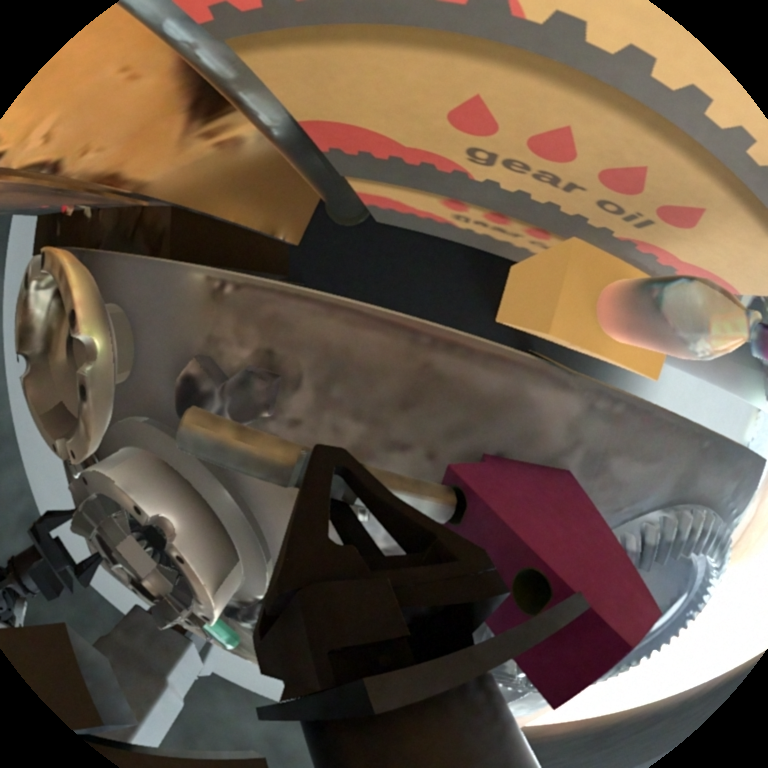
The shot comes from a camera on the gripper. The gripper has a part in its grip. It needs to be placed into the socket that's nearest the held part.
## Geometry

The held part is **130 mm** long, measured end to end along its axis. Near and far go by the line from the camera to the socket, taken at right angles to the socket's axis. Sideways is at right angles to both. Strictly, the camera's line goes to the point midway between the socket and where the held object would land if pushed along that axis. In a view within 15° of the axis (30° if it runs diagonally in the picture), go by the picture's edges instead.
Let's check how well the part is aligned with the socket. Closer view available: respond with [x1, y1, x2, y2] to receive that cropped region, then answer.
[290, 410, 520, 640]
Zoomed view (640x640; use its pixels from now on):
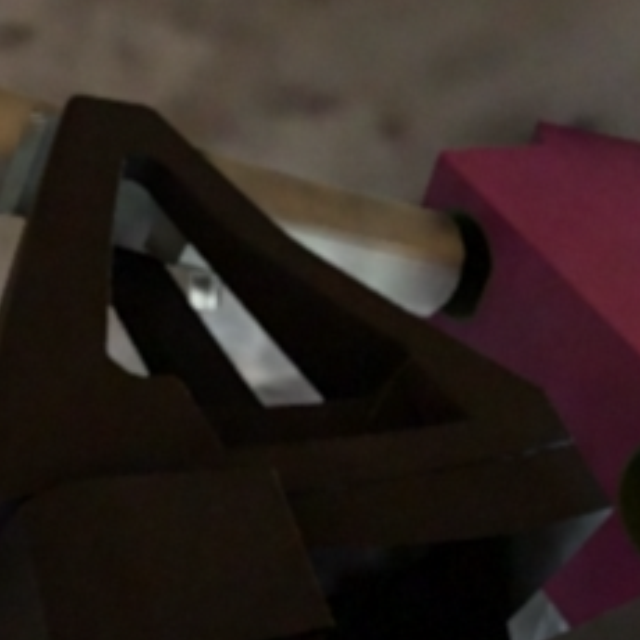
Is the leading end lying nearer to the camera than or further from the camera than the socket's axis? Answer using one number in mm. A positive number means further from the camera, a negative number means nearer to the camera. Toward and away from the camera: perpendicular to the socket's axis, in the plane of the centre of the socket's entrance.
2
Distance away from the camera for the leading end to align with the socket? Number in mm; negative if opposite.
-2
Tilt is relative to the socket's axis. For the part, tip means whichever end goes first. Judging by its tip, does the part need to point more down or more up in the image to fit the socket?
up
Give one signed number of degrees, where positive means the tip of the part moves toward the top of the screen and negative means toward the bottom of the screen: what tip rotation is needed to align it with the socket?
15
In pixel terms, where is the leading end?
(434, 265)
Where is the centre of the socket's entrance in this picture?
(457, 265)
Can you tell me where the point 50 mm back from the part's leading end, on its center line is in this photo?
(184, 207)
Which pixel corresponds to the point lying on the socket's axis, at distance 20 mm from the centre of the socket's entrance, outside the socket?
(364, 276)
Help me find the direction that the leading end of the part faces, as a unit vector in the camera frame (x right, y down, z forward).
[0.89, 0.34, 0.30]
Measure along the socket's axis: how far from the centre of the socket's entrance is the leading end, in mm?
4 mm
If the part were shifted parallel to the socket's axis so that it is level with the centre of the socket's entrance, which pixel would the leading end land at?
(450, 263)
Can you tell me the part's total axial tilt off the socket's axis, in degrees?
15 degrees
